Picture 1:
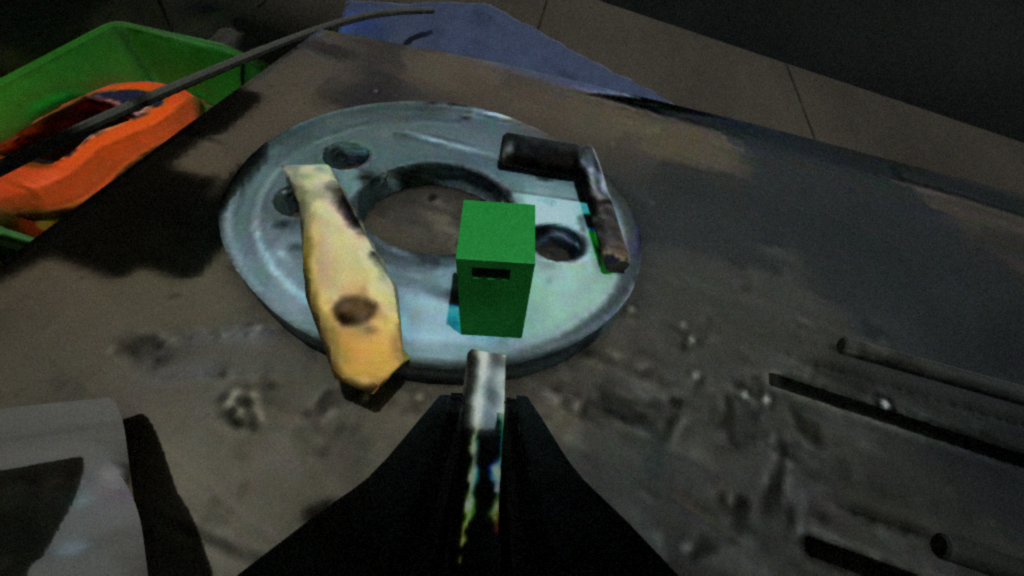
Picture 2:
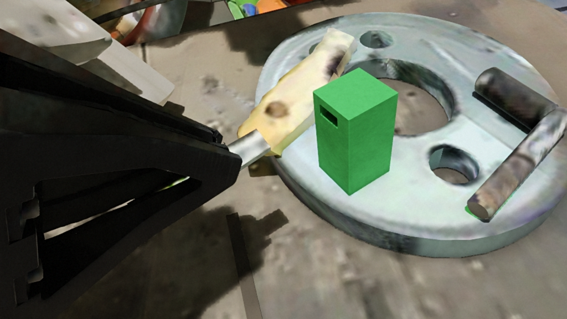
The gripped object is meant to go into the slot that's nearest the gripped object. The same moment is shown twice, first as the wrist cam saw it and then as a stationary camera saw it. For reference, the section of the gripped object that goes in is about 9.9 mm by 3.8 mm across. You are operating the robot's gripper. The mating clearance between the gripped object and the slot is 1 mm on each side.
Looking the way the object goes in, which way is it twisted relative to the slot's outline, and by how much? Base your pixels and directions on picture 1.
Clockwise, 20°

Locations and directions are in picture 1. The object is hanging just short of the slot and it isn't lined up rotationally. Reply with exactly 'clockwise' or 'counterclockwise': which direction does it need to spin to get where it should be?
counterclockwise

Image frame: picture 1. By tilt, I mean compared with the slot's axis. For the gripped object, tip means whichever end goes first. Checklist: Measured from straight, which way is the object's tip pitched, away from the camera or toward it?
The tip is pitched 6° toward the camera.

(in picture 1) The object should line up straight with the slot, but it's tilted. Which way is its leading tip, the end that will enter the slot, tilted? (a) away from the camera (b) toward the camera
b

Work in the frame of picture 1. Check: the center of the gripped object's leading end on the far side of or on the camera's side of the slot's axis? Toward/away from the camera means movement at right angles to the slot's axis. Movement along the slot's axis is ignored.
Camera's side

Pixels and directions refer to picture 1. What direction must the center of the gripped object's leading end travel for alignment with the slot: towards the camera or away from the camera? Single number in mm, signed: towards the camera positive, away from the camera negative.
-6.3
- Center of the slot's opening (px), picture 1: (490, 274)
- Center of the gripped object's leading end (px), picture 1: (486, 354)
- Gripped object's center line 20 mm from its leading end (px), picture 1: (480, 434)
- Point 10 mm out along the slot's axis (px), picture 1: (488, 301)
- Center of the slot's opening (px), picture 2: (328, 116)
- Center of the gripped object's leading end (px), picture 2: (263, 139)
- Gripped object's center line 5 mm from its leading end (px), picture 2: (252, 146)
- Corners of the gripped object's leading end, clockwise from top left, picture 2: (256, 127), (270, 146), (271, 150), (257, 132)
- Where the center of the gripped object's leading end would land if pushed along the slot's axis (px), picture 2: (328, 105)
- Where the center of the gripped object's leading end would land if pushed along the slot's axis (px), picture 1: (493, 261)

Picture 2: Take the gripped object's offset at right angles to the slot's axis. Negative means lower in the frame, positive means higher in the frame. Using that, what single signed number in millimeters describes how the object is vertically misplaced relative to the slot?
+4.0 mm
